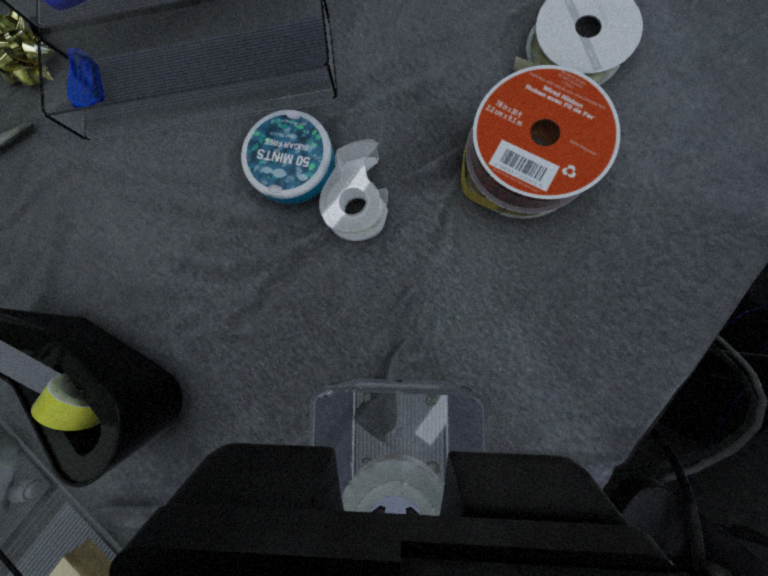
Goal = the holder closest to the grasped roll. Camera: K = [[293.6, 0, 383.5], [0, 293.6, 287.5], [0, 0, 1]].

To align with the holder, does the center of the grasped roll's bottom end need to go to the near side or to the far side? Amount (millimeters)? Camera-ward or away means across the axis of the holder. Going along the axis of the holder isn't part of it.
near side, 4 mm
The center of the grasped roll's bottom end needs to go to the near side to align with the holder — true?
yes
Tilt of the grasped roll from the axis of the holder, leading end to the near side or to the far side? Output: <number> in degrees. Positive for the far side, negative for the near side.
16.2
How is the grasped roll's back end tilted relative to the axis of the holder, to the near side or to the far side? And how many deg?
near side, 16.2°
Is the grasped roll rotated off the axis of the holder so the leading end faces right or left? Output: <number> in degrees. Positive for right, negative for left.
1.1
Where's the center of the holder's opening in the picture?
(396,483)
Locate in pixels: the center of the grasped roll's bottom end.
(396,517)
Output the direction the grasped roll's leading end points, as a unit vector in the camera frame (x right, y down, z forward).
[0.08, 0.37, 0.92]
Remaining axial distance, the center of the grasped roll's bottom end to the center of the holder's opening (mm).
21 mm
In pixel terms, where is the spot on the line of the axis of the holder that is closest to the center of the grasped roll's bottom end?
(394,507)
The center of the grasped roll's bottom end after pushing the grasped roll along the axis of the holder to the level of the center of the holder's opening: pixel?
(398,491)
